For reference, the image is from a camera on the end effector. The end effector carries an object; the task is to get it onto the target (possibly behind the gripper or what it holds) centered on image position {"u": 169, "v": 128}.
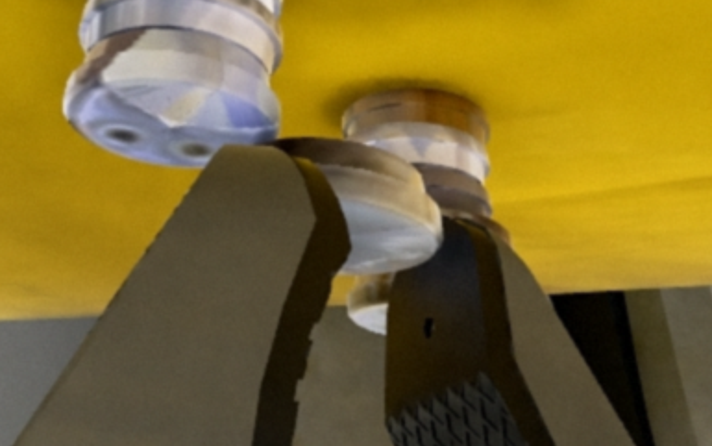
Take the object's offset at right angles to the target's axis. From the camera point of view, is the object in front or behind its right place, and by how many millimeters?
Behind, 4.3 mm
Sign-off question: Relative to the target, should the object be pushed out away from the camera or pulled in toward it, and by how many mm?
In toward the camera, 4.3 mm
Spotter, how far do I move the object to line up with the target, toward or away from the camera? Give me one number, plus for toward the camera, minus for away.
+4.3 mm
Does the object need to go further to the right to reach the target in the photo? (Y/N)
N
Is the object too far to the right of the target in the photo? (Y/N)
Y
